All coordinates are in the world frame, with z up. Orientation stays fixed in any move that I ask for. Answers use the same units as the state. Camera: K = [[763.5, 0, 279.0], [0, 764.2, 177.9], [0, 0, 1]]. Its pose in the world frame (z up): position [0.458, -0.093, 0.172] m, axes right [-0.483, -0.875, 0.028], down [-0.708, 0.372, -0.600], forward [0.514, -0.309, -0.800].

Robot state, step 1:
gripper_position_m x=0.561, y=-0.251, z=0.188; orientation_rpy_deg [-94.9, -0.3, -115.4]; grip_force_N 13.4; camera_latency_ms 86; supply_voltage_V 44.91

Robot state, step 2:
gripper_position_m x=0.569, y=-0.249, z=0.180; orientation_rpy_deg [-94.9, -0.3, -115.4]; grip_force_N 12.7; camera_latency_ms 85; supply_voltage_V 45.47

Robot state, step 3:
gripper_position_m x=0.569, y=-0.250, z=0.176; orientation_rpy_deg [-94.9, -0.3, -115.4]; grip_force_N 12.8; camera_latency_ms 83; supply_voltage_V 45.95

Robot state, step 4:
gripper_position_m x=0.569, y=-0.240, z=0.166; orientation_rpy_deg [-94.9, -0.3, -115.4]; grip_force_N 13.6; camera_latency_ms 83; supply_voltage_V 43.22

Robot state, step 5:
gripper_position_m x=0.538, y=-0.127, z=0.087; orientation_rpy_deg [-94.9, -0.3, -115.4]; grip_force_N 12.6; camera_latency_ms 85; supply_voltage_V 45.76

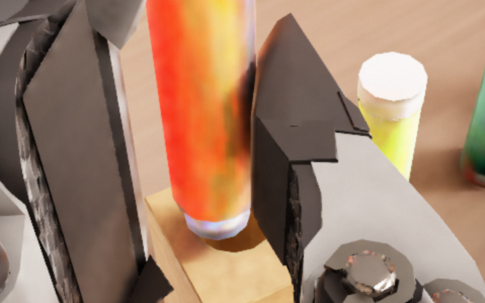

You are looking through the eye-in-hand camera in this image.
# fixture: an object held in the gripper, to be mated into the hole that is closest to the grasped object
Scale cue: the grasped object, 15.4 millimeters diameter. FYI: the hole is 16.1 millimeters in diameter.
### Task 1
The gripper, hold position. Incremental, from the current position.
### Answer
x=0.000, y=0.000, z=0.000
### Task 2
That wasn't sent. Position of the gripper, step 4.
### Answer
x=0.569, y=-0.240, z=0.166
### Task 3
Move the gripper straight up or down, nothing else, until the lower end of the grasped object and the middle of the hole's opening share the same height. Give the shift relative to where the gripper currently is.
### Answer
x=0.000, y=0.000, z=-0.006
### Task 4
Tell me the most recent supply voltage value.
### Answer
45.76 V
